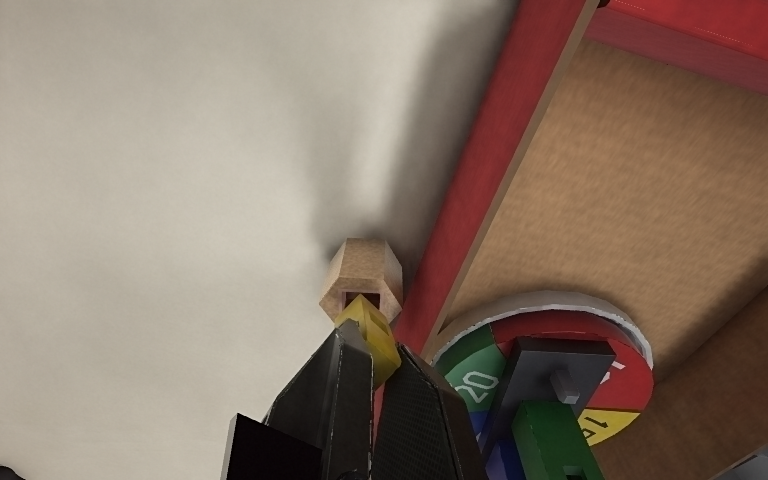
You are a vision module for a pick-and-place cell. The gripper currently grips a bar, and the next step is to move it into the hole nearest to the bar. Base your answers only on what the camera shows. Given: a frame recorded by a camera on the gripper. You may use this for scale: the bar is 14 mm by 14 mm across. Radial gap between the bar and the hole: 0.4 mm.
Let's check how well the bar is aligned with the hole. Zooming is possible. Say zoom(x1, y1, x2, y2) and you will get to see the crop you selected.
zoom(300, 290, 430, 420)
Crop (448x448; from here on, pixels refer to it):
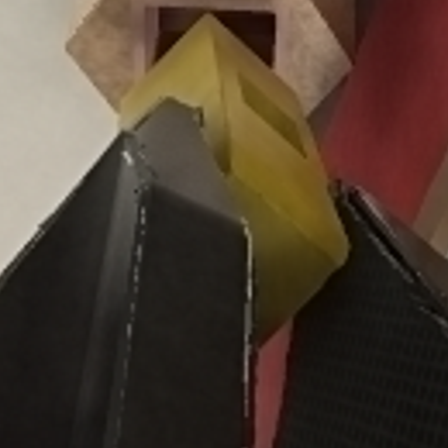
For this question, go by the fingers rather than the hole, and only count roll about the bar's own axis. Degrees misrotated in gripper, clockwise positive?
+15°
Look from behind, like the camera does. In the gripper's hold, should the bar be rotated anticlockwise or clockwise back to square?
It should be rotated anticlockwise by 15 degrees.
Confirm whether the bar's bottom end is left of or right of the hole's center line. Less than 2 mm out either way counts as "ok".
ok
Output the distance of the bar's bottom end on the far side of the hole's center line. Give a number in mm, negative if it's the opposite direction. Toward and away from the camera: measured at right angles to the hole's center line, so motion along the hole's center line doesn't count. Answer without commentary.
0.1
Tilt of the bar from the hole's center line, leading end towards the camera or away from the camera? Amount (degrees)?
away, 26°
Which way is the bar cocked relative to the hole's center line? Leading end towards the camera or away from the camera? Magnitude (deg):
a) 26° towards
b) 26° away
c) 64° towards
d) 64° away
b
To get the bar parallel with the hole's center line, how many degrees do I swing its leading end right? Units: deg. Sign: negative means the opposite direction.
5
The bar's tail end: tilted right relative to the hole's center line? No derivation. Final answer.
yes
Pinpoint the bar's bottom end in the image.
(208, 97)
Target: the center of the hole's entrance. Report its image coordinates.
(209, 58)
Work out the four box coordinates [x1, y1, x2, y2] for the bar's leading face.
[118, 10, 298, 183]
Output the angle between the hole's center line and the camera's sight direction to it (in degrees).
43°
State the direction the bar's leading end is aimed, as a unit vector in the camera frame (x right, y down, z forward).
[-0.12, -0.12, 0.99]
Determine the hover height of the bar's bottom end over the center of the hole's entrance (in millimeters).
6.0 mm
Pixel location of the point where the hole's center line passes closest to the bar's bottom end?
(204, 96)
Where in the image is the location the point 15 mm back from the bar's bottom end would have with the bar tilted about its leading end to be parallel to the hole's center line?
(196, 207)
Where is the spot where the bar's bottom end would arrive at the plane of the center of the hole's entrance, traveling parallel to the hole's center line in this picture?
(213, 59)
